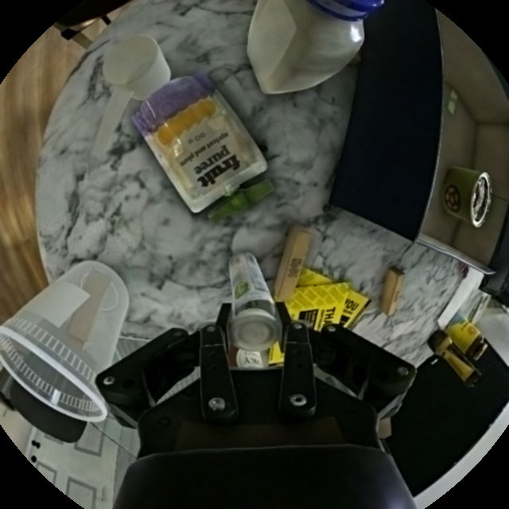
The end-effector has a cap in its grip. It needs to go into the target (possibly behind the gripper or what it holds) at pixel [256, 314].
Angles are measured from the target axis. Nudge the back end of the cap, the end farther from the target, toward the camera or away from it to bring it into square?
Away from it
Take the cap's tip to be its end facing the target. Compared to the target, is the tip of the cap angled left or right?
Right.
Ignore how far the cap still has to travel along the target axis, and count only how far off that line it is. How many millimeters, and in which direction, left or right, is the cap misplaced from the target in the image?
3.5 mm, left
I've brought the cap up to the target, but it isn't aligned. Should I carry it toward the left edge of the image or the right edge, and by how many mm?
The right edge, 3.5 mm
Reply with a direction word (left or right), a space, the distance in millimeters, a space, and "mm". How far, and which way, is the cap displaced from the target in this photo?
left 3.5 mm
